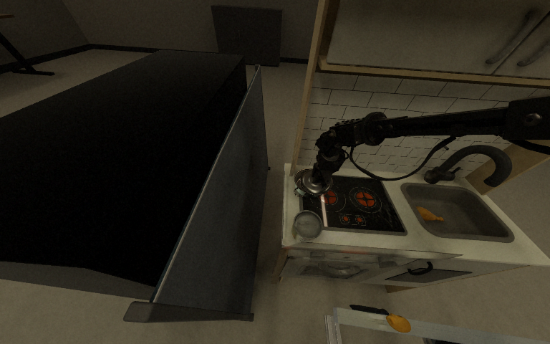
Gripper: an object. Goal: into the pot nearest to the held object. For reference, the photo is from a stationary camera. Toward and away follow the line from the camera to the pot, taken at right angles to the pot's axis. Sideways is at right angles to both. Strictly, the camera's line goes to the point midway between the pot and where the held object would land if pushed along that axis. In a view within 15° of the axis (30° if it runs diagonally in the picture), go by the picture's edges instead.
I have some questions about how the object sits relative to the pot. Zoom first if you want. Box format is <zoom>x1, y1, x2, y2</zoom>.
<zoom>260, 140, 360, 240</zoom>
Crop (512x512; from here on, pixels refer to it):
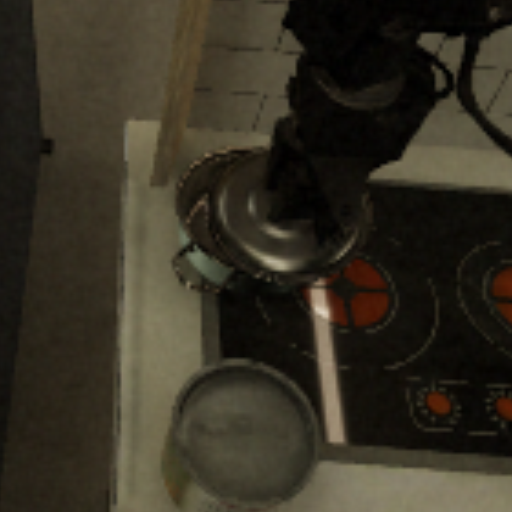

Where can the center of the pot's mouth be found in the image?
(259, 207)

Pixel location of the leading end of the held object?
(286, 211)

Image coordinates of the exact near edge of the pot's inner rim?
(237, 266)

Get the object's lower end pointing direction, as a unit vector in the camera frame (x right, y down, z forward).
[0.16, 0.56, 0.81]

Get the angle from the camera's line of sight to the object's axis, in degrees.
30.8

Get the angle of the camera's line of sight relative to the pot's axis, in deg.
41.8

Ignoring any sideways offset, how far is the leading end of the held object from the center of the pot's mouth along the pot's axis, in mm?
Can't tell exactly at this size: about 0 to 50 mm. A closer look would help.

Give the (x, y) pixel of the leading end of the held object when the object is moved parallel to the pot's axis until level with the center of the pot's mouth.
(279, 230)

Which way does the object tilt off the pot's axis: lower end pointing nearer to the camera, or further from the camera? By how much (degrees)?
12.0° further

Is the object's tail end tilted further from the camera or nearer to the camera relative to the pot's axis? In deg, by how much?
12.0° nearer

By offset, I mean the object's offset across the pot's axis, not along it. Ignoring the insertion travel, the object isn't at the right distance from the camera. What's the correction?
Move it farther from the camera.

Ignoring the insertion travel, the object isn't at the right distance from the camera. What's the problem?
It's too close to the camera.

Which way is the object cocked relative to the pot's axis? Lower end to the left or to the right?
right
